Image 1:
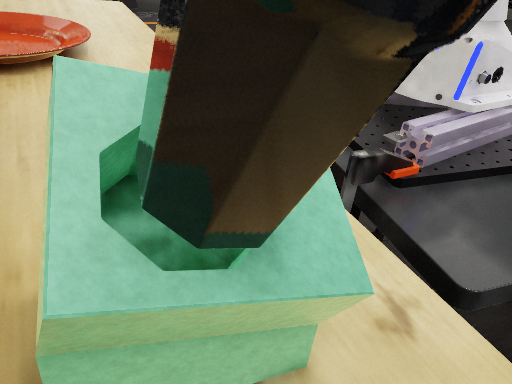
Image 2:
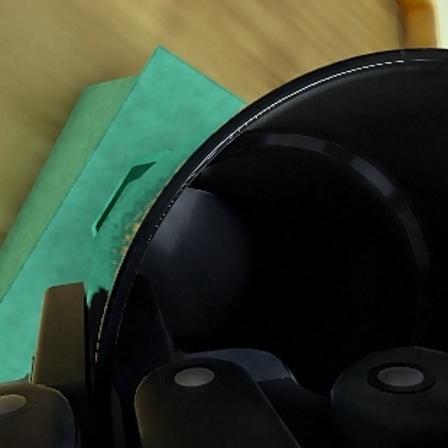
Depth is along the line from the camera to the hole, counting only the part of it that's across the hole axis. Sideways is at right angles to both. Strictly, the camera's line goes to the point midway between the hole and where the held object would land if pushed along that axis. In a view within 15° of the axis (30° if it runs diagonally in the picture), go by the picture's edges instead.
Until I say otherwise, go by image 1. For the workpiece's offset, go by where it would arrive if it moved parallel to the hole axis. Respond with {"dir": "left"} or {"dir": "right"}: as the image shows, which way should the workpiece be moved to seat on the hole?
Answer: {"dir": "left"}

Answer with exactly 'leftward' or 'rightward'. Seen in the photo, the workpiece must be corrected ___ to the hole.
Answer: leftward

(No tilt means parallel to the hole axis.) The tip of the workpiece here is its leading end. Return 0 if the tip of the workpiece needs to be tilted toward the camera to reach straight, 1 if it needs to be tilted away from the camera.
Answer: 1

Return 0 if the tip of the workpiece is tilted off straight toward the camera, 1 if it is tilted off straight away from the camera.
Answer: 0

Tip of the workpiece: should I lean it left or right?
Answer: Left.

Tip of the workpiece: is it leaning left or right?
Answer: Right.
